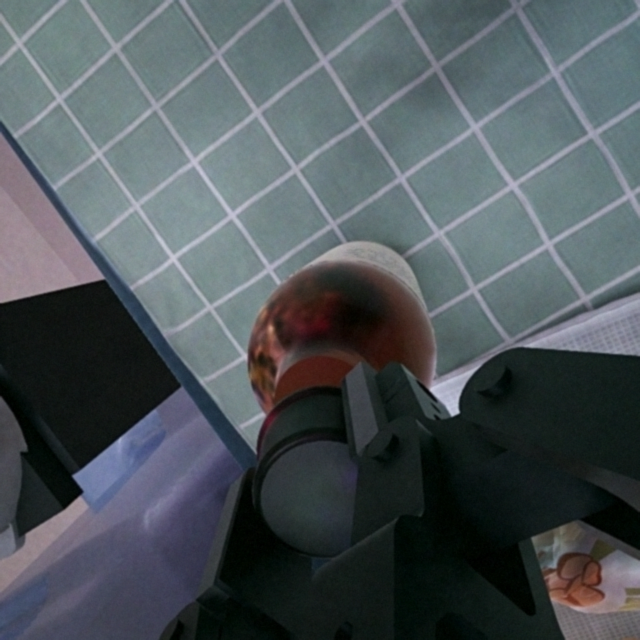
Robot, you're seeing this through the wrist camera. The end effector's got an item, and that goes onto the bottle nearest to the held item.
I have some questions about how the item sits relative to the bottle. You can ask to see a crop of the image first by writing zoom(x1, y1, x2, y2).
zoom(210, 300, 460, 550)
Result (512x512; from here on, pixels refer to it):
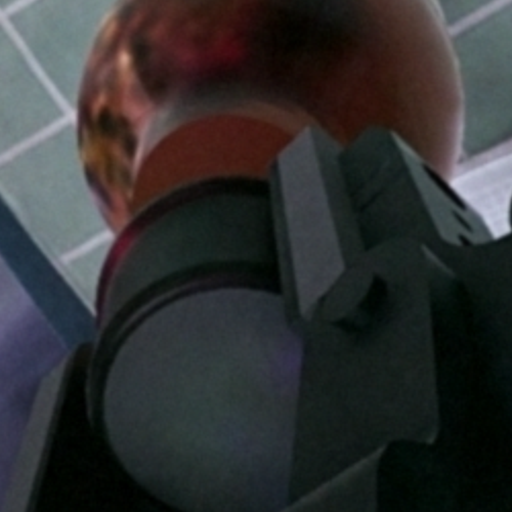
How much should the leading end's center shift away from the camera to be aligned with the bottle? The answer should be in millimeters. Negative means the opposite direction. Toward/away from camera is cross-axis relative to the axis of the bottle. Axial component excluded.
-8
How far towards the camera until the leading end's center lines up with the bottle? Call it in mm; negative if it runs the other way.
8
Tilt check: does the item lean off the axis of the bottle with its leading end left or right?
left
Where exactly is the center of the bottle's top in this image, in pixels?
(232, 214)
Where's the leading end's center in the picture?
(236, 304)
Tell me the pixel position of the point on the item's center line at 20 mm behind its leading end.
(235, 403)
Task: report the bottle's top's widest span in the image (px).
210 px
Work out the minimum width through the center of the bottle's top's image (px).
191 px
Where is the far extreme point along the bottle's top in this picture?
(204, 305)
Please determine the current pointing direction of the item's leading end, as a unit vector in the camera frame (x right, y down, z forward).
[0.01, -0.24, 0.97]
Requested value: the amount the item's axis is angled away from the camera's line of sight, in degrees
29°
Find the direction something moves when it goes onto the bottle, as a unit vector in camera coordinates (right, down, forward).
[0.14, -0.22, 0.97]
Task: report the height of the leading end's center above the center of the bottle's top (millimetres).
8 mm
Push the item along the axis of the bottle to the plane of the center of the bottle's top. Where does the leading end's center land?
(244, 276)
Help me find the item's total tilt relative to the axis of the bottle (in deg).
8°
